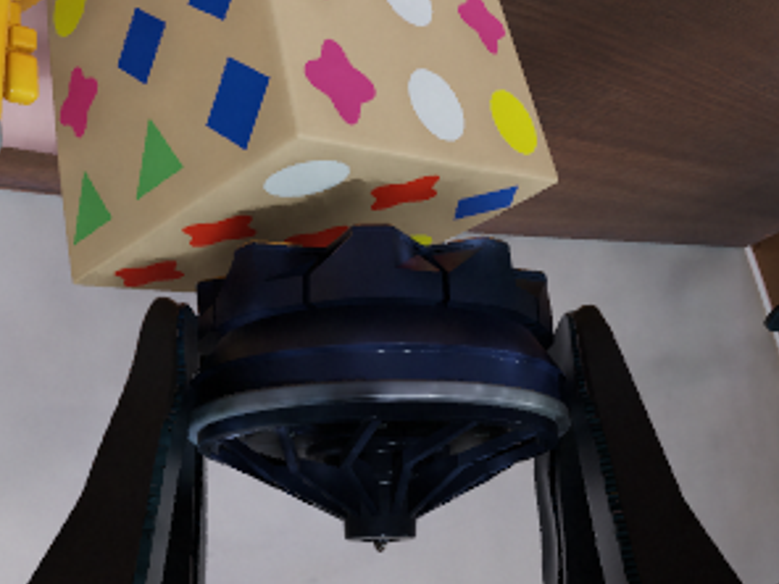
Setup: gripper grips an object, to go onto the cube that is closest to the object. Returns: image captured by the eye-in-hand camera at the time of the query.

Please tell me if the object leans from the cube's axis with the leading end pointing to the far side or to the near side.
far side
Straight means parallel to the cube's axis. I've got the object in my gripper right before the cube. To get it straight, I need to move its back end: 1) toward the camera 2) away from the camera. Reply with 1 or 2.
2
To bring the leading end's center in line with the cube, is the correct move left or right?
left
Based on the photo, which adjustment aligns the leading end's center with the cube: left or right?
left
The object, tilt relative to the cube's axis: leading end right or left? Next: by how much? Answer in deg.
11° right
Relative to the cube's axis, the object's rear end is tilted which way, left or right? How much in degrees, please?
11° left
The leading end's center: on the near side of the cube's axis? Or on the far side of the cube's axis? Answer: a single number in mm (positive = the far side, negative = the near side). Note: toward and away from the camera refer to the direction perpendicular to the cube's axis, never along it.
-7.1
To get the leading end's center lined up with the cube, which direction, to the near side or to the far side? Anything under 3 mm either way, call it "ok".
far side
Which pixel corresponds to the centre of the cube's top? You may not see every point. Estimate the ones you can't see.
(318, 241)
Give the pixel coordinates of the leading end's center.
(371, 282)
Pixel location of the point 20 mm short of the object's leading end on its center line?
(374, 419)
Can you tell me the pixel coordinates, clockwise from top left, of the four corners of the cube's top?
(70, 291), (300, 141), (563, 186), (329, 302)
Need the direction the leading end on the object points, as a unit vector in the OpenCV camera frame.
[-0.02, -0.85, 0.52]
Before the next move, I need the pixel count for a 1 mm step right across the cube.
6.6
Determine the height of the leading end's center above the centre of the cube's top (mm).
10.0
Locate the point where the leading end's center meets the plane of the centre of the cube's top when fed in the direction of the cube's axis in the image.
(356, 218)
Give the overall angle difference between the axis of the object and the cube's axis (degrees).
13
